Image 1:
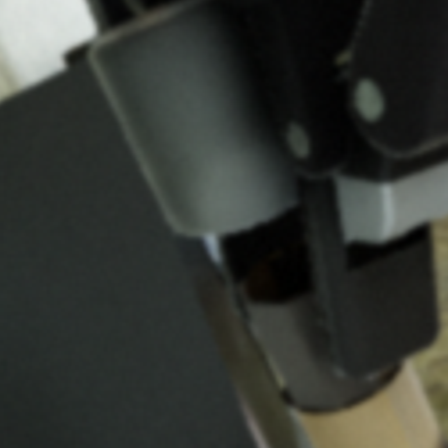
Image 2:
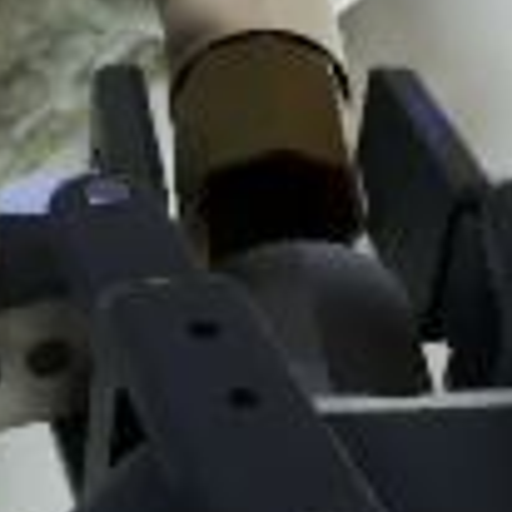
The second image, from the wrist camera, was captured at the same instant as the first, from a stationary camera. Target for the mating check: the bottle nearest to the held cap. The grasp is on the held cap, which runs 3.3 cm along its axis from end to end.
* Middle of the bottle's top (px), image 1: [295, 269]
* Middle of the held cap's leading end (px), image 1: [251, 195]
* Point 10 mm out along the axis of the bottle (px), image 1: [274, 224]
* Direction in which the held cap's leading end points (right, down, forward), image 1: [0.37, 0.78, 0.51]
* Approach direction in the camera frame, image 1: [0.42, 0.78, 0.47]
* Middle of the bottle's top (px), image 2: [274, 224]
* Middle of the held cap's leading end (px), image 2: [283, 329]
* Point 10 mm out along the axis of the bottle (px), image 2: [280, 278]
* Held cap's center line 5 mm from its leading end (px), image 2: [289, 359]
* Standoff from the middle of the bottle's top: 17.0 mm
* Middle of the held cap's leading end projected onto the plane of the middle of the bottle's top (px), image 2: [273, 233]
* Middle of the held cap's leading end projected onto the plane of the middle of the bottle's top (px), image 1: [288, 274]
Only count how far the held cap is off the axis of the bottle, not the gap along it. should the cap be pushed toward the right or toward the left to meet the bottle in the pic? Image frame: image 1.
toward the right
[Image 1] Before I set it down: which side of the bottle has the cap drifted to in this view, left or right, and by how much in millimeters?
Left, 1.5 millimeters
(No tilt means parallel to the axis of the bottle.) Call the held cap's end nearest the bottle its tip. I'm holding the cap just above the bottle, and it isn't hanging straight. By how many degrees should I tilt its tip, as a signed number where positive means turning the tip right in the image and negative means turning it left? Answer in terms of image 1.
3°
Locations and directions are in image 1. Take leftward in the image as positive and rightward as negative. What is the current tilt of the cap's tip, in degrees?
3°
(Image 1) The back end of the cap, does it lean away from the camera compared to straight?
No
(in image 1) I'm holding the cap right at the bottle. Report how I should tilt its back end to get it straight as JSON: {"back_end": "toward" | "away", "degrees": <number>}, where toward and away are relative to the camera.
{"back_end": "away", "degrees": 3}
